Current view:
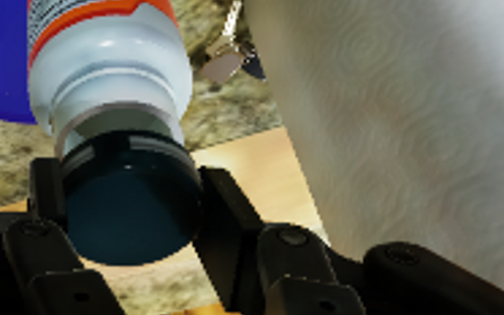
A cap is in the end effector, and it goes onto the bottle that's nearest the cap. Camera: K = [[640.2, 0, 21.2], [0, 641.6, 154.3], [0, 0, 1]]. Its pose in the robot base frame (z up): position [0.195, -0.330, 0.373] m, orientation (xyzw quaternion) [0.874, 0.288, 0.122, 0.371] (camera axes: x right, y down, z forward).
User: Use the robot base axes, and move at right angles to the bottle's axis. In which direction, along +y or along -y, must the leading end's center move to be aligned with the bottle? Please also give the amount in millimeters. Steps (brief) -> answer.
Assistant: Move right ≈ -0.2 mm, along [0.66, 0.75, 0.00]
Move farther from the camera ≈ -0.6 mm, along [0.75, -0.66, 0.00]
y: -0.2 × 0.75 + -0.6 × -0.66 = 0.2 mm
Answer: 0.2 mm +y
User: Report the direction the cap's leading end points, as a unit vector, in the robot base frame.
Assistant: [0.06, -0.05, -1.00]
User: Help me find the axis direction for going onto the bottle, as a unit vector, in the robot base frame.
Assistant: [0.00, 0.00, -1.00]
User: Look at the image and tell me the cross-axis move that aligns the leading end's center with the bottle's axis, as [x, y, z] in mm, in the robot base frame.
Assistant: [-0.6, 0.2, 0.0]
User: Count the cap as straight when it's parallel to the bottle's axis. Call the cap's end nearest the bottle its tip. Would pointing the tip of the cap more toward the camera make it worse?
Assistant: No
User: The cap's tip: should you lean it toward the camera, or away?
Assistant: toward
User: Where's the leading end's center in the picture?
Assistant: [124, 183]
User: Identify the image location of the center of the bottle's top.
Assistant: [118, 149]
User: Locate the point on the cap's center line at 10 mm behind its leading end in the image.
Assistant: [128, 210]
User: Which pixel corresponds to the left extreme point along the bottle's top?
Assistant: [54, 158]
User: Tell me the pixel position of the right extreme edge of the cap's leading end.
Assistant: [197, 173]
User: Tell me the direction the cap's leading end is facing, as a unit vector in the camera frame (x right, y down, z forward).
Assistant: [0.01, -0.66, 0.75]
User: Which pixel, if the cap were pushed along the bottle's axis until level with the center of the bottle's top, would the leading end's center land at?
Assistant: [119, 150]
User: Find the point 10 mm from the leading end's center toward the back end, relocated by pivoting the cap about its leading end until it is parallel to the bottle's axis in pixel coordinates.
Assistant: [128, 212]
